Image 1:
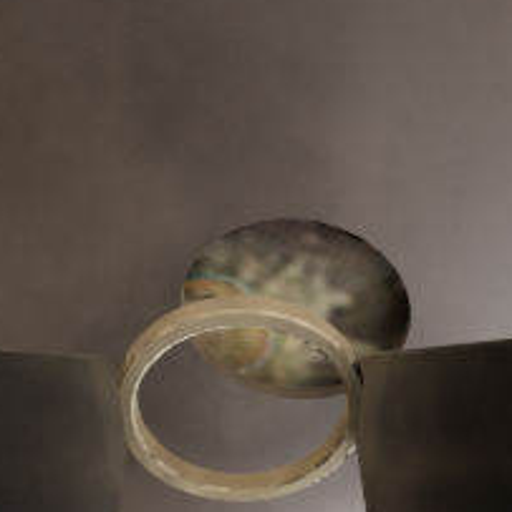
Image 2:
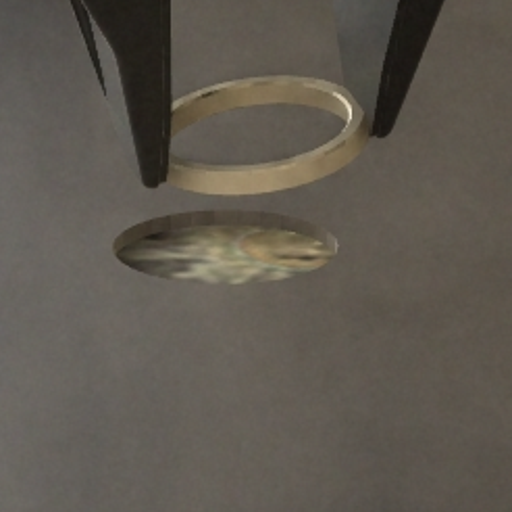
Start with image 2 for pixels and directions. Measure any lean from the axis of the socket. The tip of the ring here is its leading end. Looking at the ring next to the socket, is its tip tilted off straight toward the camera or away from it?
Its tip is tilted off away from the camera.
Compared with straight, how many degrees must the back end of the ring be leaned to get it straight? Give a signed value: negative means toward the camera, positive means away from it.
+7.6°
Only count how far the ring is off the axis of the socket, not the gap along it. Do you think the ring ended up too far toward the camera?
No
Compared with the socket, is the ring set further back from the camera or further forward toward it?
Further back
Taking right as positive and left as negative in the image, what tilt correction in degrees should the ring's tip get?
-6.7°
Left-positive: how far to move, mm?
4.5 mm
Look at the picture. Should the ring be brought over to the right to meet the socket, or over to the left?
left
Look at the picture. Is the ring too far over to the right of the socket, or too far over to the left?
right
